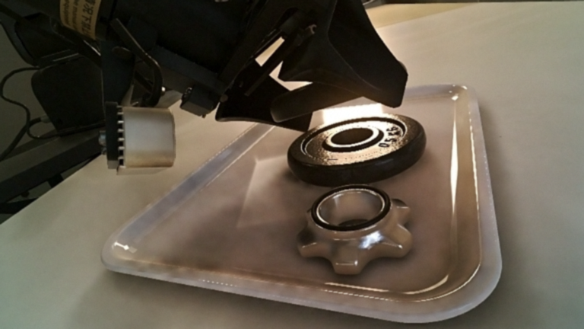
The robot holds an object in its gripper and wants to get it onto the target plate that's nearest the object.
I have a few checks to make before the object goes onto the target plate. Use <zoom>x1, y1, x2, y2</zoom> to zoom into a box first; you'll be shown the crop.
<zoom>220, 30, 470, 280</zoom>
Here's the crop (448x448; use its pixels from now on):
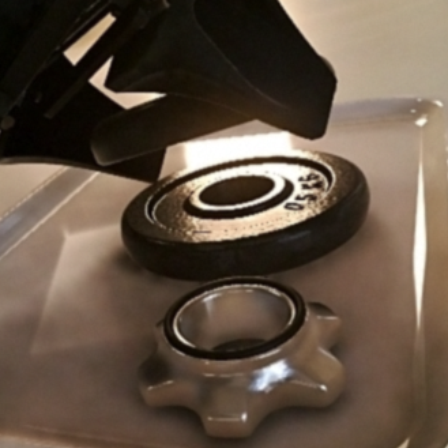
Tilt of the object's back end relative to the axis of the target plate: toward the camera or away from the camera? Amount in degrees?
away, 15°
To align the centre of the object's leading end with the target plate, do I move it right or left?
right
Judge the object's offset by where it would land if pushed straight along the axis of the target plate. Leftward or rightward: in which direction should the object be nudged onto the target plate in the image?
Rightward
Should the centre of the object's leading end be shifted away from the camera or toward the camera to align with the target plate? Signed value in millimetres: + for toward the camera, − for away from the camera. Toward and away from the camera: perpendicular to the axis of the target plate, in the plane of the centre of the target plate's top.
11
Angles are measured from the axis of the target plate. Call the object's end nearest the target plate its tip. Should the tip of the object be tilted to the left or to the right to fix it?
The tip should be tilted to the left.
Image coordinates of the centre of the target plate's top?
(237, 188)
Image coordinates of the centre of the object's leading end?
(214, 131)
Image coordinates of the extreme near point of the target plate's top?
(248, 239)
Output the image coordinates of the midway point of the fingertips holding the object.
(224, 141)
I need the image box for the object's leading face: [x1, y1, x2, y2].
[99, 94, 336, 167]
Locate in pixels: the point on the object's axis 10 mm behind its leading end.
(207, 106)
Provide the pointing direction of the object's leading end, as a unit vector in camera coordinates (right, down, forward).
[0.29, 0.95, 0.14]
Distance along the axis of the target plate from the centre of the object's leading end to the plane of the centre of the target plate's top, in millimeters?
21 mm
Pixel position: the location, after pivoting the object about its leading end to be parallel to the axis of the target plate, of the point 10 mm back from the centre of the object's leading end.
(209, 106)
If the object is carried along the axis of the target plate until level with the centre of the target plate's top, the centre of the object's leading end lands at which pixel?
(223, 181)
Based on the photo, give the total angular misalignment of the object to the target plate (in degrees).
16°
